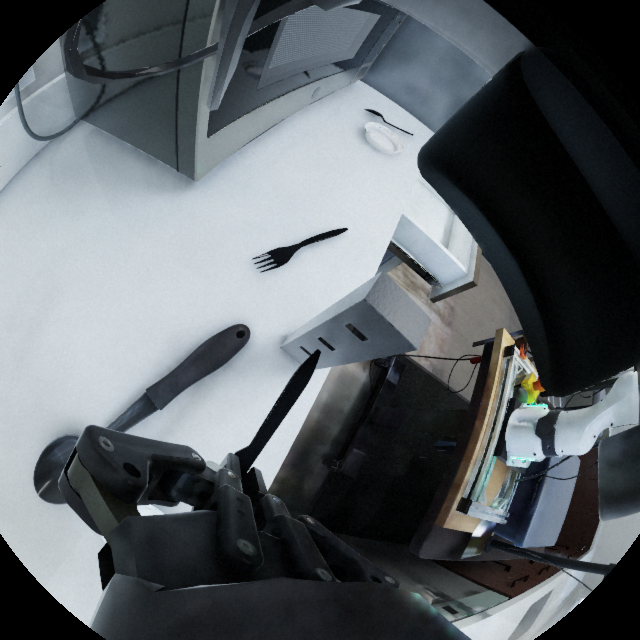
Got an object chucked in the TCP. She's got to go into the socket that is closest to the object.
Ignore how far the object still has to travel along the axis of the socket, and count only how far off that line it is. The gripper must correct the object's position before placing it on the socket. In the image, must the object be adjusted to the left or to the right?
To the right
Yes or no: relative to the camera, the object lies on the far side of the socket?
Yes
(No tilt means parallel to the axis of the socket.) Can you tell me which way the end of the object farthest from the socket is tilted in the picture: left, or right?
Right
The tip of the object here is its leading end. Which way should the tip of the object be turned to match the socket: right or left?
Right
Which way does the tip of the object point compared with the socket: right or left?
Left
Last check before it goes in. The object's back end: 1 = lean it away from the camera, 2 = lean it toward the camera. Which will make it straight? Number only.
1
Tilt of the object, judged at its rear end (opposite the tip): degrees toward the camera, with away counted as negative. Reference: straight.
12°
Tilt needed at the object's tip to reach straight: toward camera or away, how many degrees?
Toward, 12°
